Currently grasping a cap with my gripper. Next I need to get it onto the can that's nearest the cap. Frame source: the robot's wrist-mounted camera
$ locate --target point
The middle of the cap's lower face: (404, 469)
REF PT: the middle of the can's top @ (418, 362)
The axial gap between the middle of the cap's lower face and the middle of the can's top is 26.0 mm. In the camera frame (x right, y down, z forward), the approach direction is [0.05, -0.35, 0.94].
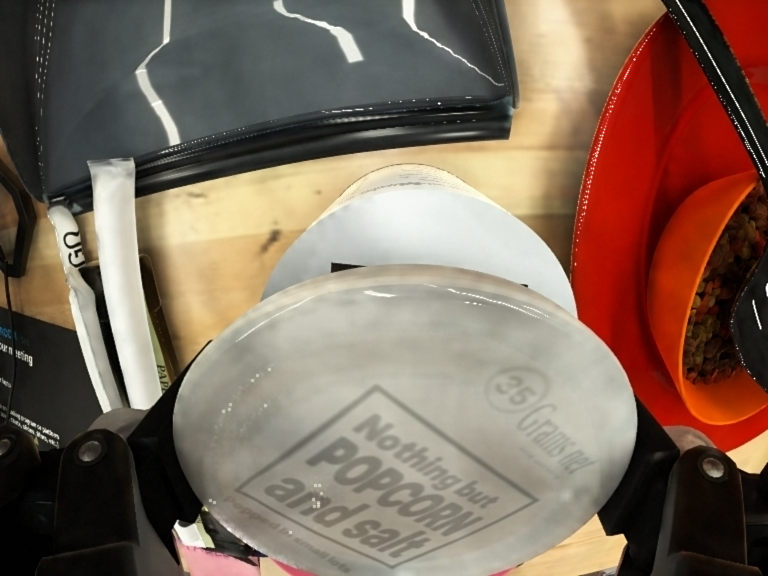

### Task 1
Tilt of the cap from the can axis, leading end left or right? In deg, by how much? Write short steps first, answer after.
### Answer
Leading end at (404, 469)
10 mm back along its center line: (403, 517)
If it were straight, that would be at (403, 514)
The difference has a component of 0.3 px right
At about 6.4 px/mm, that's 0.3 / 6.4 = 0.0 mm
Its rear end leans asin(0.0 / 10) = 0° that way
=> 0°
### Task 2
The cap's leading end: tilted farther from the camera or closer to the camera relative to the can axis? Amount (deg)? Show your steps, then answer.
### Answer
Leading end at (404, 469)
10 mm back along its center line: (403, 517)
If it were straight, that would be at (403, 514)
The difference has a component of 3.3 px farther from the camera
At about 3.64 px/mm, that's 3.3 / 3.64 = 0.9 mm
Its rear end leans asin(0.9 / 10) = 5° that way, so its leading end points closer to the camera
=> 5° closer
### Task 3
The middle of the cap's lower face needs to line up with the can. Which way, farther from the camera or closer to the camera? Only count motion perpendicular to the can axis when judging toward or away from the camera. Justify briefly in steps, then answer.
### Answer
Leading end at (404, 469), can at (418, 362)
Gap along the axis ≈ 26.0 mm
Pushed straight on, it lands at (405, 387)
Its miss has a component of 24.7 px farther from the camera
Scale that way ≈ 3.73 px/mm
Offset = 24.7 / 3.73 = 6.6 mm
=> Closer
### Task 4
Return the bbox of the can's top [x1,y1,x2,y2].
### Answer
[255, 189, 579, 476]
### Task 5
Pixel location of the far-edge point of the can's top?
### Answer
(418, 478)
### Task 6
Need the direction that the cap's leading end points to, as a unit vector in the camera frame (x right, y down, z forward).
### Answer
[0.04, -0.43, 0.90]
